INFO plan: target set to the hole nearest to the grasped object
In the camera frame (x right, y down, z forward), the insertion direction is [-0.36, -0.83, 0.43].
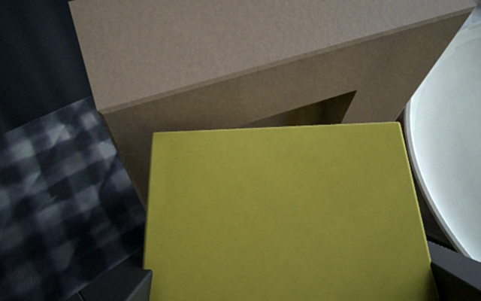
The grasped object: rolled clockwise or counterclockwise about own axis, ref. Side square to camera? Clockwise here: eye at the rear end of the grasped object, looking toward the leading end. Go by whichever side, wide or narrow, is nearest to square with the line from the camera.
clockwise
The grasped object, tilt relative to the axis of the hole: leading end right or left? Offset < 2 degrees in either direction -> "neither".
right
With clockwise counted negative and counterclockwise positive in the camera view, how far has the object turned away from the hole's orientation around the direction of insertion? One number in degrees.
+5°
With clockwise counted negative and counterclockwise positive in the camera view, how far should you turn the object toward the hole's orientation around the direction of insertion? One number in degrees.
-5°
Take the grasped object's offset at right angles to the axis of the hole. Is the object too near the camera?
Yes
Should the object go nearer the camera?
No
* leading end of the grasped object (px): x=270, y=172
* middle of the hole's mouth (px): x=258, y=164
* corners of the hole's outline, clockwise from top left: x=166, y=147, x=357, y=89, x=315, y=173, x=184, y=219
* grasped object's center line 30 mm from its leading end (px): x=277, y=276
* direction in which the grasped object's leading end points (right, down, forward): [-0.03, -0.91, 0.42]
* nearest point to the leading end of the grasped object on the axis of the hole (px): x=271, y=192
